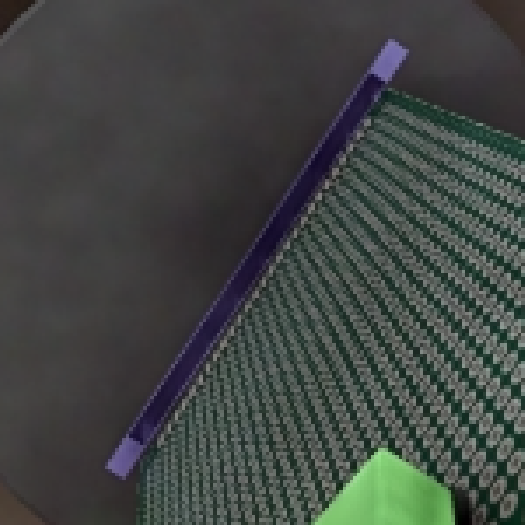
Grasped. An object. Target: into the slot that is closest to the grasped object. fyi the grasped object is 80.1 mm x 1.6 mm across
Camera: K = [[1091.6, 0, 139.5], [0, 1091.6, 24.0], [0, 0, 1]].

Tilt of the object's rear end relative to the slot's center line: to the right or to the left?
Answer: Left

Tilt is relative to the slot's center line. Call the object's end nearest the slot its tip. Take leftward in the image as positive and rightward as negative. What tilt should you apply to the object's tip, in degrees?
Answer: 4°

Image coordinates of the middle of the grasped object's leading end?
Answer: (265, 279)

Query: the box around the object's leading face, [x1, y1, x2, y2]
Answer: [140, 87, 392, 469]

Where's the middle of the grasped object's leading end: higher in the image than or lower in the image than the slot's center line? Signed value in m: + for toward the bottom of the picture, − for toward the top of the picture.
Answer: 0.001

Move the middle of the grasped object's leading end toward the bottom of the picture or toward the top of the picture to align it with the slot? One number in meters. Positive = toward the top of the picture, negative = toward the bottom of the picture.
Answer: 0.001

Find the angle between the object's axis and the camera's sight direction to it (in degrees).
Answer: 15°

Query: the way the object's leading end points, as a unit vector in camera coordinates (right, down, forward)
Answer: [0.02, -0.02, 1.00]

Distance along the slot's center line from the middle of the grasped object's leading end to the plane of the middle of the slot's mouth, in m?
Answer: 0.012 m

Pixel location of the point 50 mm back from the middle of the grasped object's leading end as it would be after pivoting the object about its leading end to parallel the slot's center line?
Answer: (331, 376)

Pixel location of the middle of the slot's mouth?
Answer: (257, 258)

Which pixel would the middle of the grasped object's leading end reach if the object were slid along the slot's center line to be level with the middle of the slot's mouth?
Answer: (254, 263)

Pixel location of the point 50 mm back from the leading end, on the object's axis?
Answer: (303, 377)

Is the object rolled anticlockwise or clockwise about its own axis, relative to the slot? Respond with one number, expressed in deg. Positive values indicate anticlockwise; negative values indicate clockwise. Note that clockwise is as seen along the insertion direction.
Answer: 1
